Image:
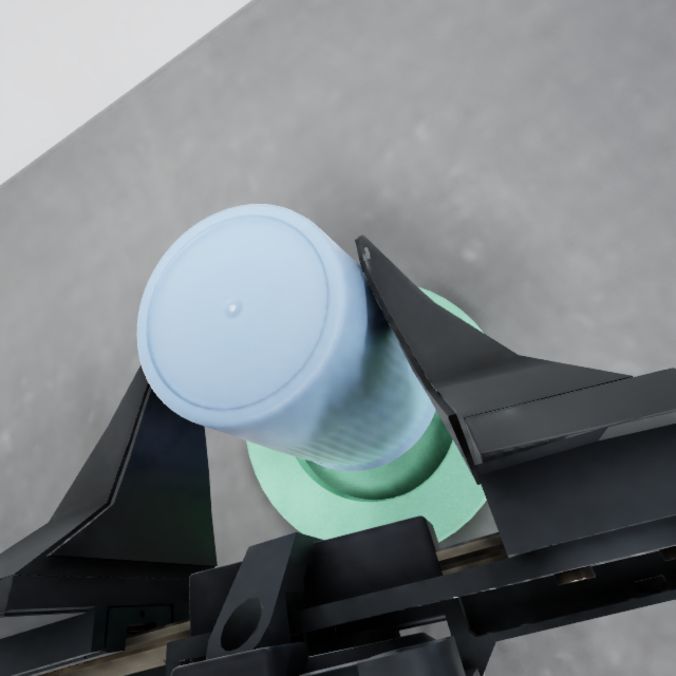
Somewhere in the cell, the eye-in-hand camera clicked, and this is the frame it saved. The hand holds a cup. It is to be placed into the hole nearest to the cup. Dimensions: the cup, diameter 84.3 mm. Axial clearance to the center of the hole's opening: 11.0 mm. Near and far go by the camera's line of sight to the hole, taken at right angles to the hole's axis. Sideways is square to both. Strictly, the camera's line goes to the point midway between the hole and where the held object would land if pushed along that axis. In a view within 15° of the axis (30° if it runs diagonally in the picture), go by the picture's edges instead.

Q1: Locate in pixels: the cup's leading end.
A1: (350, 379)

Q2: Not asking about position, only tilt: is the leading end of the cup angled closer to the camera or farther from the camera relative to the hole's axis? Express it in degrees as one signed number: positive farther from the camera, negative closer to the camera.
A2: 0.4

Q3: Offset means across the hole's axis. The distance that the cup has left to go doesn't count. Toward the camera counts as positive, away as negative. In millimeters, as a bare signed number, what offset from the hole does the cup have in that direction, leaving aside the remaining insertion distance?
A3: -10

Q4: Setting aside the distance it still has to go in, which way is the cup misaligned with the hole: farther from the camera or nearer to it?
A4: Farther

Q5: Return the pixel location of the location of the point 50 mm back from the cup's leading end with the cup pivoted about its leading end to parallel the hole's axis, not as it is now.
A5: (313, 355)

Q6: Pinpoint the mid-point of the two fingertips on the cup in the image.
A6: (268, 293)

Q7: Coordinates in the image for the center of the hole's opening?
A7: (365, 407)

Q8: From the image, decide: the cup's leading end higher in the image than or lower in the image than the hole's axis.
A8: Higher

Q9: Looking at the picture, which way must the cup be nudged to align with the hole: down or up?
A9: Down

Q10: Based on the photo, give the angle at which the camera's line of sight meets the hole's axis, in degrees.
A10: 15.3°

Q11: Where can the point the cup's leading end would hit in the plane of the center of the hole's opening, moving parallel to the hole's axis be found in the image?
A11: (356, 382)
